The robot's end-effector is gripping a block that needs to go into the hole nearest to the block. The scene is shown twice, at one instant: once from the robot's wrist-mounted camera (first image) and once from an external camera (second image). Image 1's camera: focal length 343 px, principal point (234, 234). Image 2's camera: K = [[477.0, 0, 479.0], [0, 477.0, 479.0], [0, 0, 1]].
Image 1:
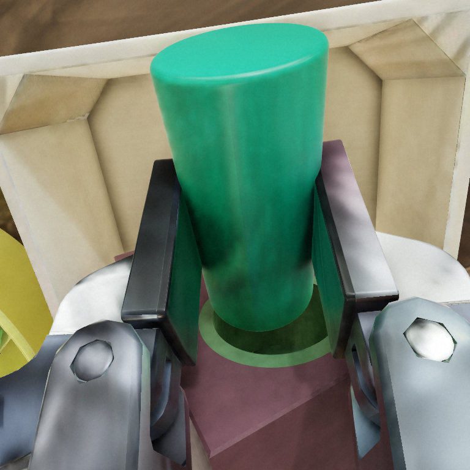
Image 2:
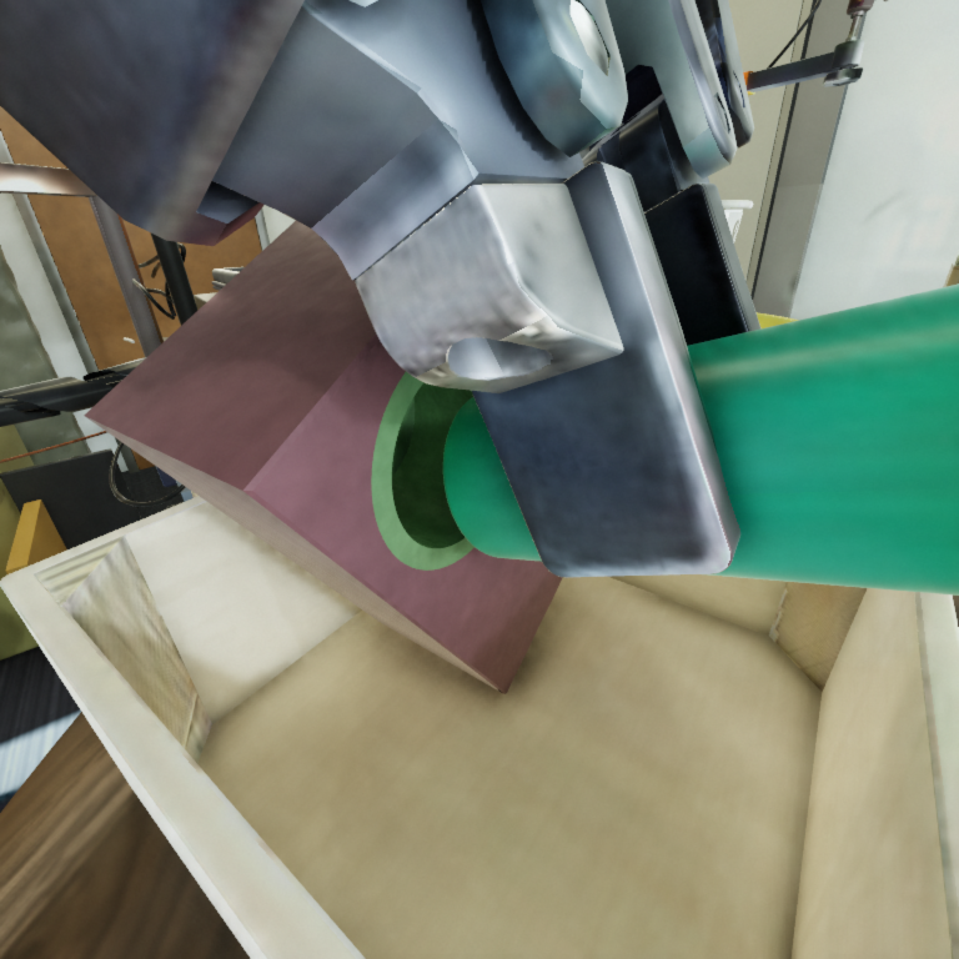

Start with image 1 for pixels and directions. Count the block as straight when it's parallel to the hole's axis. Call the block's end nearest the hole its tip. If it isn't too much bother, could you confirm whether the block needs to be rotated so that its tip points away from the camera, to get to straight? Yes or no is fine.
No
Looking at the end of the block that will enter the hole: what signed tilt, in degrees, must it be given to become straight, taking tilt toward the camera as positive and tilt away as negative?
19°
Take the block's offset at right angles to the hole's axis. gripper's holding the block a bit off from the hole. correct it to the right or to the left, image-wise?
to the right
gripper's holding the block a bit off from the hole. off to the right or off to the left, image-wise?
to the left
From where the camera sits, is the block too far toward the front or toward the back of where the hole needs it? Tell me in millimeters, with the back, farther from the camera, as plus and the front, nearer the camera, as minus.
+4.1 mm
